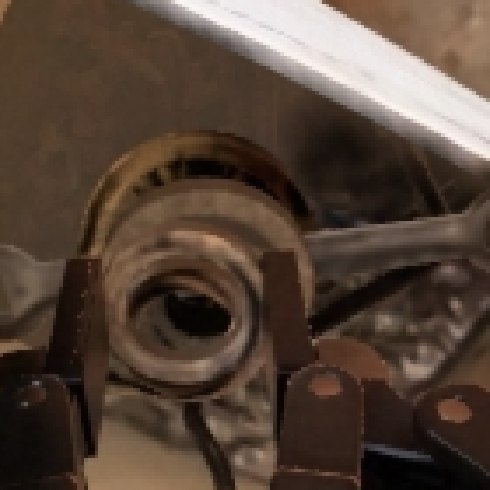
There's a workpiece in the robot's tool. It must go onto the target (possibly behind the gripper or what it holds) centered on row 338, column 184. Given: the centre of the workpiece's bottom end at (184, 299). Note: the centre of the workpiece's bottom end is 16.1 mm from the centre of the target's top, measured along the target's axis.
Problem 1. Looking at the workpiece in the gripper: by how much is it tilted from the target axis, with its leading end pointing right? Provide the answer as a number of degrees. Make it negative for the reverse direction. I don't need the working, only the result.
0
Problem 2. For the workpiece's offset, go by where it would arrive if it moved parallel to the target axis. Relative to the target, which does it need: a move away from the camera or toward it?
away
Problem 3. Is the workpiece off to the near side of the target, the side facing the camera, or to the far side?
near
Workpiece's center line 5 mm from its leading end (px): (183, 310)
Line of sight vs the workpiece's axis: 27 degrees
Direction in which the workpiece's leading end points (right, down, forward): [0.05, -0.48, 0.88]
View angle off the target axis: 31 degrees
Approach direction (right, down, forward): [0.04, -0.50, 0.87]
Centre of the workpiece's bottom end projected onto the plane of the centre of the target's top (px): (184, 267)
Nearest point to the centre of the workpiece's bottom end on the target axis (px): (183, 374)
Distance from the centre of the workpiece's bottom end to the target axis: 19.1 mm
